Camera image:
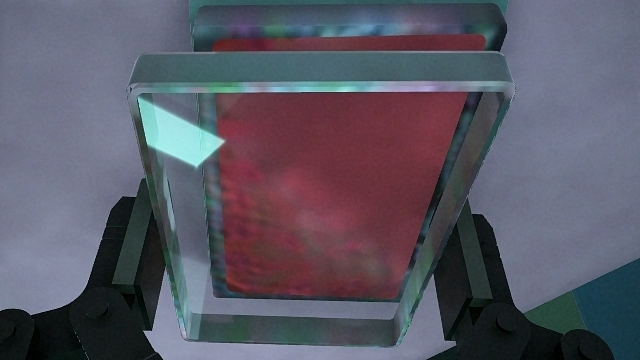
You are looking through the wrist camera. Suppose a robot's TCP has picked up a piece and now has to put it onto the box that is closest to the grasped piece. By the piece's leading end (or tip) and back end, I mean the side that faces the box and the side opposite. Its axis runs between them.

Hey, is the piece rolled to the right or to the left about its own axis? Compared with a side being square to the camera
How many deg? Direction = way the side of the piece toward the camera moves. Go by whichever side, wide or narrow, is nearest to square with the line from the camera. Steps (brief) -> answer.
Across its leading end, its midline runs from [163, 215] to [437, 226]
Square to the camera, that would run from [165, 219] to [438, 223]
So it's rolled about 3° to the right
=> right, 3°
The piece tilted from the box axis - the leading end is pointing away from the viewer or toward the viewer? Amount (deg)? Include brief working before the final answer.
Leading end at [302, 221]
10 mm back along its center line: [302, 249]
If it were straight, that would be at [302, 248]
The difference has a component of 1.3 px away from the viewer
At about 2.12 px/mm, that's 1.3 / 2.12 = 0.6 mm
Its back end leans asin(0.6 / 10) = 3° that way, so its leading end points toward the viewer
=> toward, 3°
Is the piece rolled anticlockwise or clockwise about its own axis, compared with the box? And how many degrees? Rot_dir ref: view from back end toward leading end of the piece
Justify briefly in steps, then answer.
Across its leading end, its midline runs from [163, 215] to [437, 226]
Matched to the box, that would run from [163, 214] to [437, 227]
So it's rolled about 0°
=> 0°
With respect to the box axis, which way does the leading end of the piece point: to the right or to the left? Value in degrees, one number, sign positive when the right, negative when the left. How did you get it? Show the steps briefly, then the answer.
Leading end at [302, 221]
10 mm back along its center line: [302, 249]
If it were straight, that would be at [302, 248]
The difference has a component of 0.6 px to the left
At about 3.55 px/mm, that's 0.6 / 3.55 = 0.2 mm
Its back end leans asin(0.2 / 10) = 1° that way, so its leading end points to the right
=> 1
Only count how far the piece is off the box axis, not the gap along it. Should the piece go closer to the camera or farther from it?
Farther
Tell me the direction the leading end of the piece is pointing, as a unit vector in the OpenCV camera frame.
[-0.01, -0.77, 0.64]
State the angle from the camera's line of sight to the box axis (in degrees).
48°
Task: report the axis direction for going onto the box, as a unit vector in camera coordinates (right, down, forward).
[-0.02, -0.73, 0.69]
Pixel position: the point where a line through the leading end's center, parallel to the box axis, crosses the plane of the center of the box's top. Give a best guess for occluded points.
[302, 193]
